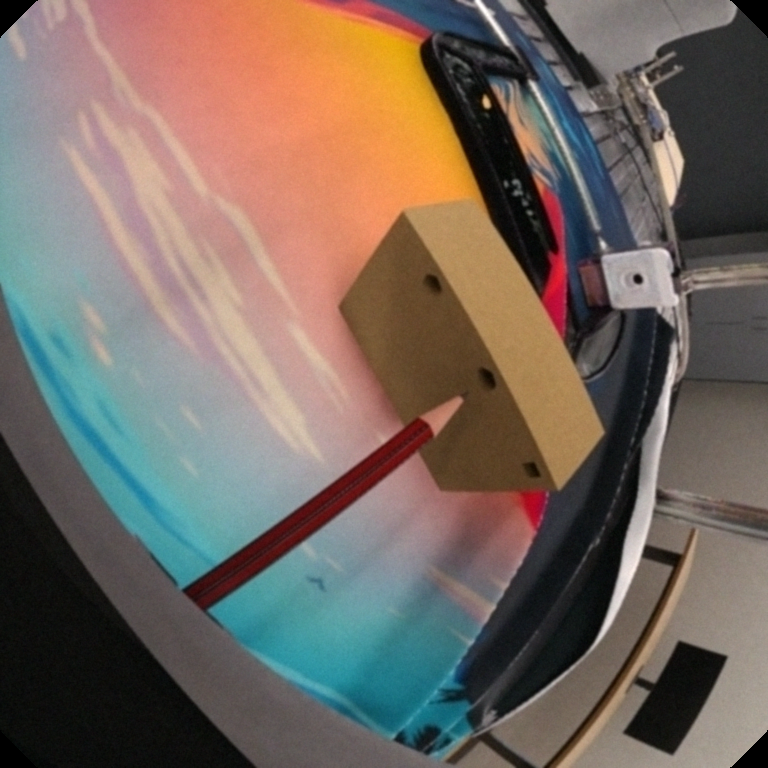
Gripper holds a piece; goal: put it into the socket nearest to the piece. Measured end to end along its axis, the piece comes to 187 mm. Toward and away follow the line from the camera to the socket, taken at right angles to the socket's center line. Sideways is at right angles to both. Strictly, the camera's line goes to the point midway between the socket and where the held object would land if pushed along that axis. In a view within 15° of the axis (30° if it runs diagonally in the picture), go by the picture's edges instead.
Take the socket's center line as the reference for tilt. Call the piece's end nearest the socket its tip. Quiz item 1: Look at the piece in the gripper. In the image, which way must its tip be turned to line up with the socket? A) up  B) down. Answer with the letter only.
B

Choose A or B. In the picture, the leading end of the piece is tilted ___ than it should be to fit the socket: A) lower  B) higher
B

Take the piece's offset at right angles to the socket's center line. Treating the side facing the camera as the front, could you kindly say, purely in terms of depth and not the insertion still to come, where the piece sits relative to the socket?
Behind it

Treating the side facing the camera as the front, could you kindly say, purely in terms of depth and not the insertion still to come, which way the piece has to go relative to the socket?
Toward the front
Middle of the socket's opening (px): (485, 379)
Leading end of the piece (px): (469, 391)
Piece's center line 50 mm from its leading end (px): (329, 504)
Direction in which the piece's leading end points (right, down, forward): [0.73, -0.50, 0.46]
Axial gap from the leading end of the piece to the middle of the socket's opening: 5.7 mm
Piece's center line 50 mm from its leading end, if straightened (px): (318, 487)
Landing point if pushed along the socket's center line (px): (481, 383)
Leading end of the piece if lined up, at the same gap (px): (472, 388)
